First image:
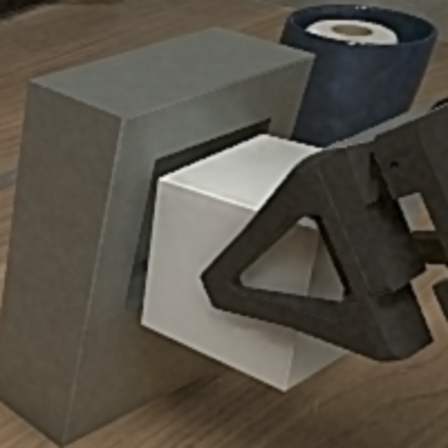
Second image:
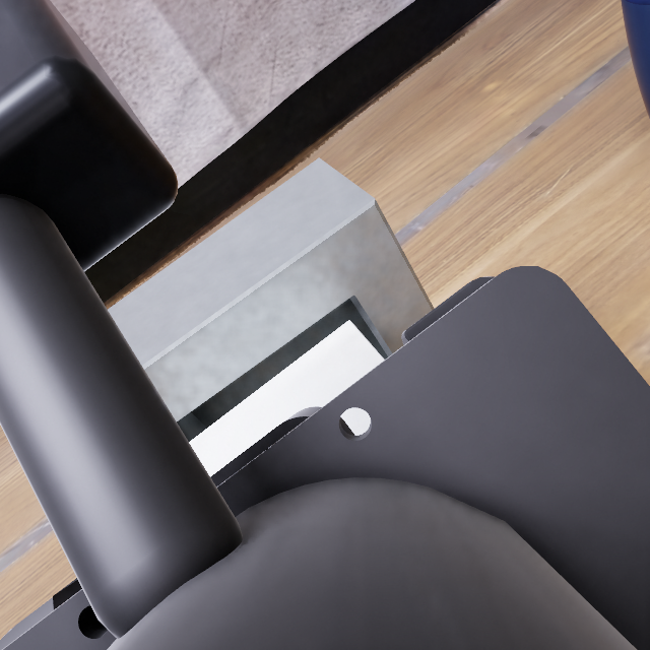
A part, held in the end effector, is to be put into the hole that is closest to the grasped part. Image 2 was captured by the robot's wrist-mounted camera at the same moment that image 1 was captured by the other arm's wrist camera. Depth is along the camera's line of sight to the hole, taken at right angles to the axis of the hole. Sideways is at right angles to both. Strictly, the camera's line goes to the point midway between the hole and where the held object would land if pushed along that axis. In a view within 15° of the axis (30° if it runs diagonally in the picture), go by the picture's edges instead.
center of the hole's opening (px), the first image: (195, 217)
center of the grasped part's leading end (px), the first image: (201, 230)
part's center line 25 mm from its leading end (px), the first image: (256, 249)
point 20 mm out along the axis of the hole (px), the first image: (237, 236)
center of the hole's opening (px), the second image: (317, 427)
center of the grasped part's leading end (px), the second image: (322, 445)
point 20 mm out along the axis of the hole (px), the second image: (338, 467)
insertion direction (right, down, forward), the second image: [-0.34, -0.48, 0.81]
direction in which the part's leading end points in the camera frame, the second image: [-0.31, -0.40, 0.86]
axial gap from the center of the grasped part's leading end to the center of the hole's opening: 5.1 mm
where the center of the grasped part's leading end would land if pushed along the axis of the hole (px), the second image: (317, 436)
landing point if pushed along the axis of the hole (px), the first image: (191, 225)

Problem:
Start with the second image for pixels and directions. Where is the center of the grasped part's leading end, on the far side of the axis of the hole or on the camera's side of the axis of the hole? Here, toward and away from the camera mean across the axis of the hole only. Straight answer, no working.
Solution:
far side

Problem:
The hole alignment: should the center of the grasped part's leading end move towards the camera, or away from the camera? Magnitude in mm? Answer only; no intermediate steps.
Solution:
3.4 mm towards

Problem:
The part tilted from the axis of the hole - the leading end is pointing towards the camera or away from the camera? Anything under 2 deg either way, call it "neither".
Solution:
away

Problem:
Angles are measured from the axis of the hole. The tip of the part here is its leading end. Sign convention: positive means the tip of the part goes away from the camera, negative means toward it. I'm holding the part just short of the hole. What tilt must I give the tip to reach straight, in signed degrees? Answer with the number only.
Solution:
-5

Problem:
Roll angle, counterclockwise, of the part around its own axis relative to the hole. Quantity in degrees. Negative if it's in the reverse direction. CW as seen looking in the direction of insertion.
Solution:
+1

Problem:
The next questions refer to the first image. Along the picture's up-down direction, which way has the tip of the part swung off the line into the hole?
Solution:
Downward

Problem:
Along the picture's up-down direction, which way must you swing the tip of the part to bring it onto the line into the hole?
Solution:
Upward
